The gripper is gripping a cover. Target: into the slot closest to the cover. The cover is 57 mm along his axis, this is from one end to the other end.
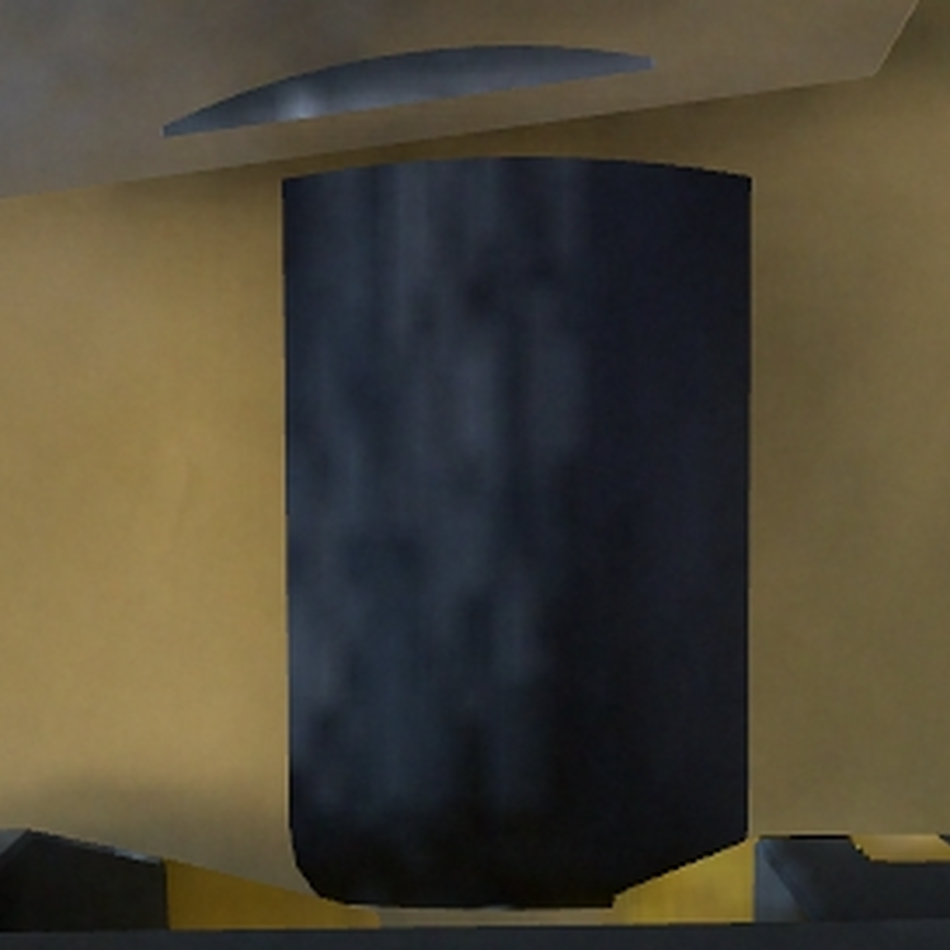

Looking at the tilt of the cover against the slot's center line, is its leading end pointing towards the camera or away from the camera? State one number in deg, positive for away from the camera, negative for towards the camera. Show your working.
If it were straight, the cover would be seen about 66° from end-on
It's seen about 73° from end-on
Its rear end leans 73 - 66 = 7° away from the camera, so its leading end points towards the camera
Answer: -7
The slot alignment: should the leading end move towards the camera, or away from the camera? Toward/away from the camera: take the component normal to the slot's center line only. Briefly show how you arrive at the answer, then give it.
Leading end at (517, 169), slot at (405, 79)
Gap along the axis ≈ 5.6 mm
Pushed straight in, it lands at (506, 99)
Its miss has a component of 36.3 px away from the camera
Scale that way ≈ 6.76 px/mm
Offset = 36.3 / 6.76 = 5.4 mm
Answer: Towards
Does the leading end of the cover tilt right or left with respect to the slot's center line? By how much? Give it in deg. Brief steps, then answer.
Leading end at (517, 169)
50 mm back along its center line: (516, 820)
If it were straight, that would be at (613, 826)
The difference has a component of 95.1 px left
At about 13.28 px/mm, that's 95.1 / 13.28 = 7.2 mm
Its rear end leans asin(7.2 / 50) = 8° that way, so its leading end points right
Answer: Right, 8 degrees
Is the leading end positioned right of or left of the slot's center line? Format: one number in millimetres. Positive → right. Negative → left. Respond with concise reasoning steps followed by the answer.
Leading end at (517, 169), slot at (405, 79)
Gap along the axis ≈ 5.6 mm
Pushed straight in, it lands at (506, 99)
Its miss has a component of 97.7 px right
Scale that way ≈ 13.44 px/mm
Offset = 97.7 / 13.44 = 7.3 mm
Answer: 7.3
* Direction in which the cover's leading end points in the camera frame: [0.00, -1.00, -0.05]
